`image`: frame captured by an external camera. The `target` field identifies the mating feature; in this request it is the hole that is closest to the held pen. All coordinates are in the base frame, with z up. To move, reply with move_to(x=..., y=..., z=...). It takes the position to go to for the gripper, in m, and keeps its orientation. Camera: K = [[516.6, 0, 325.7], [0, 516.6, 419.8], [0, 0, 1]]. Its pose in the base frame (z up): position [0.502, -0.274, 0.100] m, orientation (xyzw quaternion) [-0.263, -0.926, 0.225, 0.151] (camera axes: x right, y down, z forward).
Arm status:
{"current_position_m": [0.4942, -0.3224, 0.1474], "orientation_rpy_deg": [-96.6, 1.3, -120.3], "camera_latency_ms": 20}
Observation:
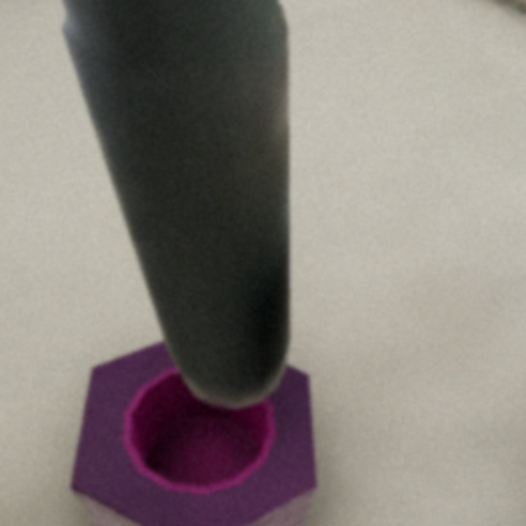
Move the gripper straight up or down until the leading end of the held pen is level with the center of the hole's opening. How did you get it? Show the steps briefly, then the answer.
Now at [0.4942, -0.3224, 0.1474]
Move by [0.0000, 0.0000, -0.0120]
x: 0.4942 + 0.0000 = 0.4942
y: -0.3224 + 0.0000 = -0.3224
z: 0.1474 - 0.0120 = 0.1354
Final answer: move_to(x=0.4942, y=-0.3224, z=0.1354)
